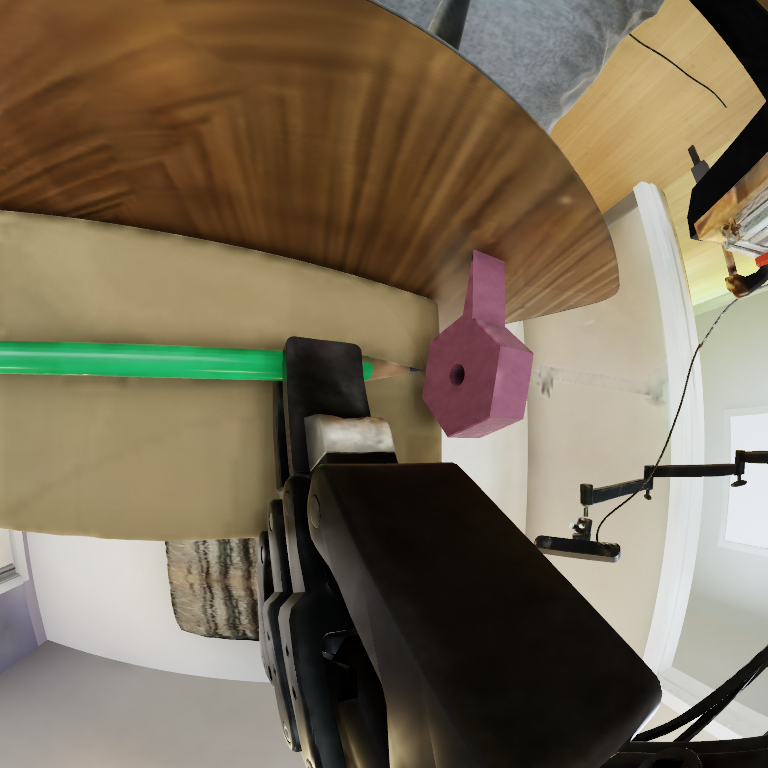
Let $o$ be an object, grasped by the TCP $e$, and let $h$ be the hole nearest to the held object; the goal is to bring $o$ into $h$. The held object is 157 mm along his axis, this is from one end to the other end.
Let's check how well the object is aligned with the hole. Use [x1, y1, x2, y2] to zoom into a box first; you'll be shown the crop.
[330, 300, 500, 470]
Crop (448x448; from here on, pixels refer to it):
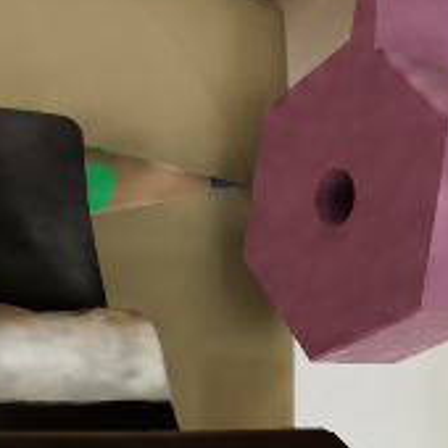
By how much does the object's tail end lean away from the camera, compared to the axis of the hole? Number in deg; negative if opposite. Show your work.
If it were straight, the object would be seen about 56° from end-on
It's seen about 54° from end-on
Its tail end leans 56 - 54 = 2° closer to the camera, so its leading end points farther from the camera
=> -2
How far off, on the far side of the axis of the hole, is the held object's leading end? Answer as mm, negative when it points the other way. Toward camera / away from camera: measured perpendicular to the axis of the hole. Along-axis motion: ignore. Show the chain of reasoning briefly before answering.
Leading end at (243, 187), hole at (334, 197)
Gap along the axis ≈ 15.6 mm
Pushed straight in, it lands at (336, 199)
Its miss has a component of 1.8 px closer to the camera
Scale that way ≈ 4.62 px/mm
Offset = 1.8 / 4.62 = 0.4 mm
=> -0.4
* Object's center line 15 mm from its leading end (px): (143, 182)
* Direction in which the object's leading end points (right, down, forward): [0.86, 0.02, 0.51]
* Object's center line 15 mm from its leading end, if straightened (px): (142, 173)
